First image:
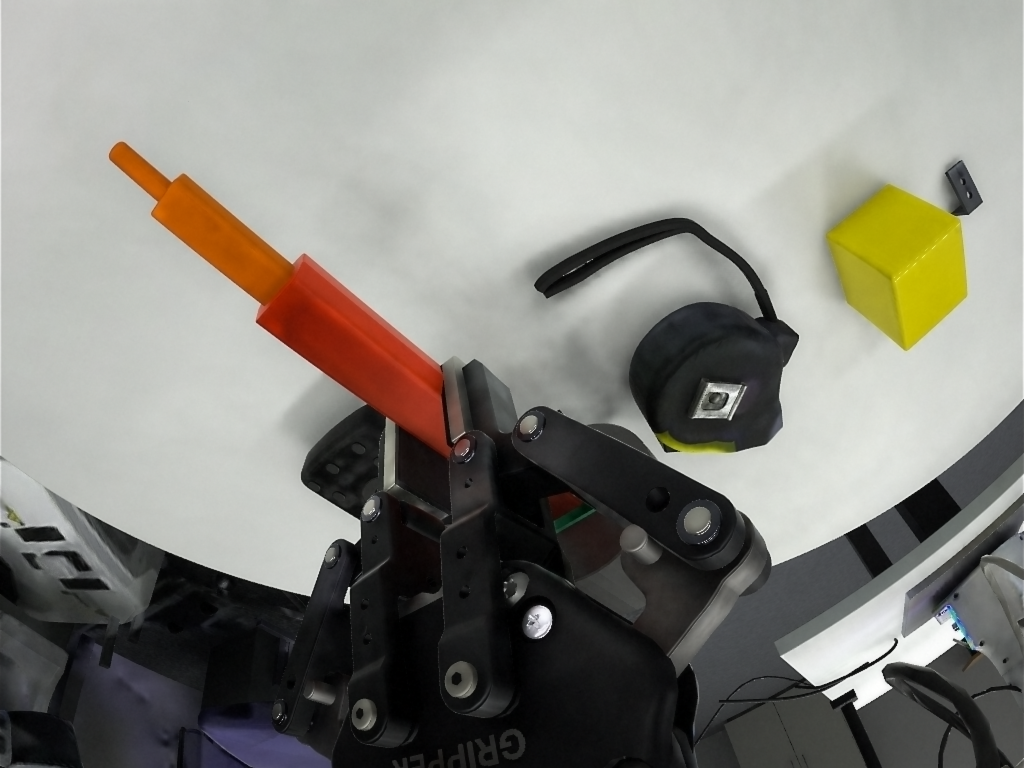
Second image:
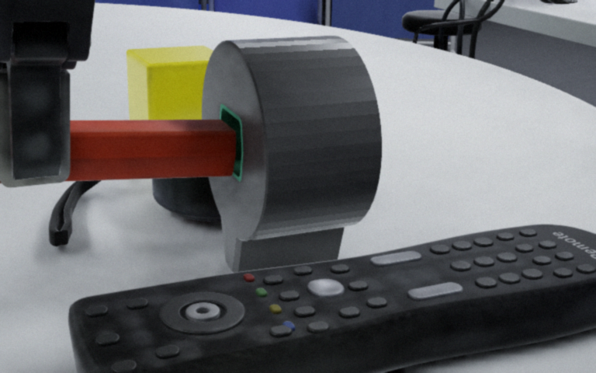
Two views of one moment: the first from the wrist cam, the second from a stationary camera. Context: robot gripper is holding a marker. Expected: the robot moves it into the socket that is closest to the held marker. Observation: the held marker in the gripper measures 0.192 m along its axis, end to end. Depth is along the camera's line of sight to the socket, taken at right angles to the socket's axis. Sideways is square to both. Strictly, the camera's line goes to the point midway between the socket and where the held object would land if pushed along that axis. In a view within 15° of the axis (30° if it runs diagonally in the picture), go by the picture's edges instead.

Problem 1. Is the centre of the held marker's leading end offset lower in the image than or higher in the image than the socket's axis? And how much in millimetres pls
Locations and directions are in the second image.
2 mm lower
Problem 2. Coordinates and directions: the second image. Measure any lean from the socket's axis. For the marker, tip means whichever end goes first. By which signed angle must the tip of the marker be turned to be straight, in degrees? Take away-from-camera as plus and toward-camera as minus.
-2°
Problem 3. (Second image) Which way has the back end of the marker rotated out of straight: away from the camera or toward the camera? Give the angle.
Toward the camera, 2°
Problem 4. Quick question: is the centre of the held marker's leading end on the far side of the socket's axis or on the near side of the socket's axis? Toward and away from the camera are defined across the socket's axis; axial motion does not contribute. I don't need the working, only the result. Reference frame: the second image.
Near side
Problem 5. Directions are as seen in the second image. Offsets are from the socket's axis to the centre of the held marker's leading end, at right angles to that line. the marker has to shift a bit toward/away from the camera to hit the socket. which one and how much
away, 2 mm
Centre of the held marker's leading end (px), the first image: (560, 497)
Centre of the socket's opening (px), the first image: (570, 498)
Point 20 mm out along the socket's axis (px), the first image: (542, 475)
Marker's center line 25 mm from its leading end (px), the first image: (524, 471)
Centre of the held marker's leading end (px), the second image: (226, 147)
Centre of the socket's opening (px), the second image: (230, 142)
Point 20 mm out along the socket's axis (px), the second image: (177, 147)
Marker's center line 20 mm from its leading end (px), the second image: (173, 148)
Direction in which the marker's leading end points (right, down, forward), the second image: [0.91, -0.04, 0.42]
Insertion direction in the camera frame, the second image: [0.92, -0.11, 0.38]
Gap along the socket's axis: 2 mm
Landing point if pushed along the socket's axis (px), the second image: (233, 146)
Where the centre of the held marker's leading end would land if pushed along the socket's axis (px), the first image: (563, 500)
